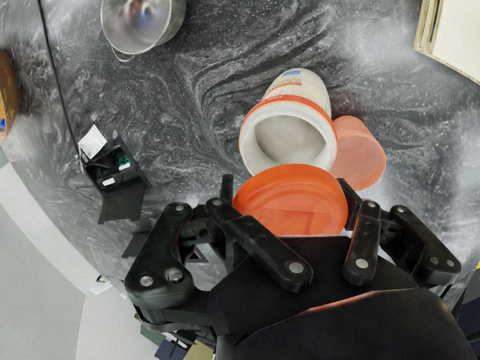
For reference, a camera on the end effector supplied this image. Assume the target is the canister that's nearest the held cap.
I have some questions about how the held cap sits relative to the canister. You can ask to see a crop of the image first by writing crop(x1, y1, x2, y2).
crop(170, 40, 420, 290)
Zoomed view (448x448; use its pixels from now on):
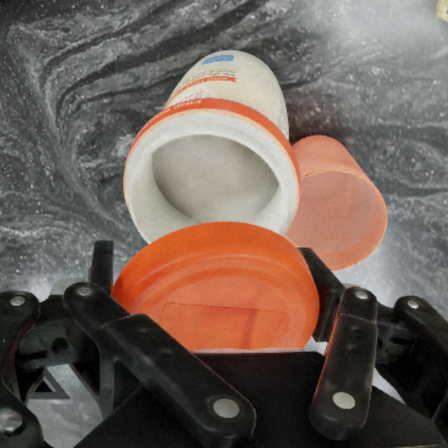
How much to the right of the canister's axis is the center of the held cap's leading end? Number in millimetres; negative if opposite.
10.2
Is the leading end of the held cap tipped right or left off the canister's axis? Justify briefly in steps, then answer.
Leading end at x=212, y=307
10 mm back along its center line: x=216, y=328
If it were straight, that would be at x=208, y=327
The difference has a component of 7.8 px right
At about 2.89 px/mm, that's 7.8 / 2.89 = 2.7 mm
Its back end leans asin(2.7 / 10) = 16° that way, so its leading end points left
=> Left
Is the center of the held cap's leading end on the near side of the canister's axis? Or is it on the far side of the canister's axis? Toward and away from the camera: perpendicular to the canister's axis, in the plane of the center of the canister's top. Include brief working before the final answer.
Leading end at x=212, y=307, canister at x=206, y=207
Gap along the axis ≈ 31.8 mm
Pushed straight on, it lands at x=222, y=255
Its miss has a component of 43.4 px to the far side
Scale that way ≈ 2.06 px/mm
Offset = 43.4 / 2.06 = 21.1 mm
=> Far side
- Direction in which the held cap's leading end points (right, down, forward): [0.01, -0.60, 0.80]
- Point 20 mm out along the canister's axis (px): x=199, y=236
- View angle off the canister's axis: 31°
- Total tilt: 16°
